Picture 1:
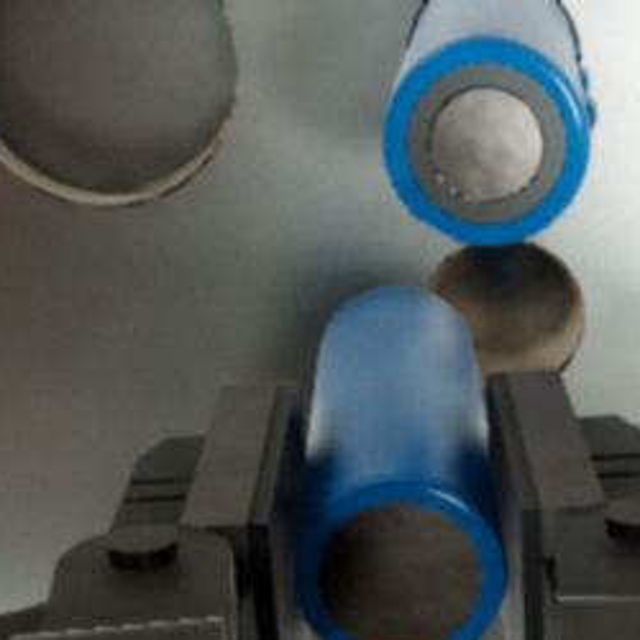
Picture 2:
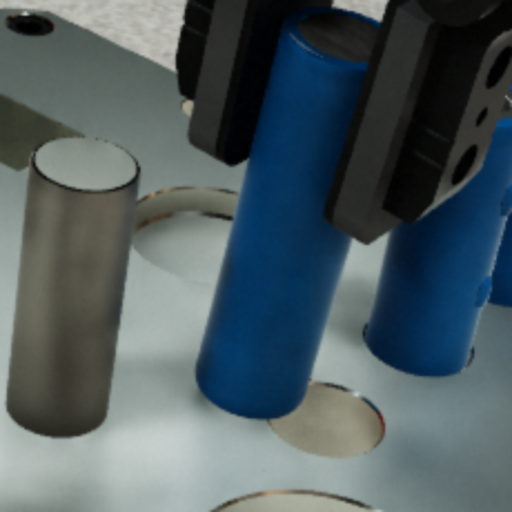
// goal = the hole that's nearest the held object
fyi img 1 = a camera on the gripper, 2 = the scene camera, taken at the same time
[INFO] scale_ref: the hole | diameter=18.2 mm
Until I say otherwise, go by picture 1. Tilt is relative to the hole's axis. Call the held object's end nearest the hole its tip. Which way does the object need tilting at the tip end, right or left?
Right
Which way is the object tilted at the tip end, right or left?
Left
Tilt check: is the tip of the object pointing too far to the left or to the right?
left
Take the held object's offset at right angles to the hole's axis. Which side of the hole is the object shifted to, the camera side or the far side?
The far side, 5.8 mm.
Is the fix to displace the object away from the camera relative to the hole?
No
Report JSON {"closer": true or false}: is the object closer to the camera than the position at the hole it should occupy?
{"closer": false}
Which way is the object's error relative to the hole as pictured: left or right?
Left
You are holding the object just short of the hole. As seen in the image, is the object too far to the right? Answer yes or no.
No
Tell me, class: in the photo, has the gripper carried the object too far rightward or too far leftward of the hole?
It has carried it too far leftward.
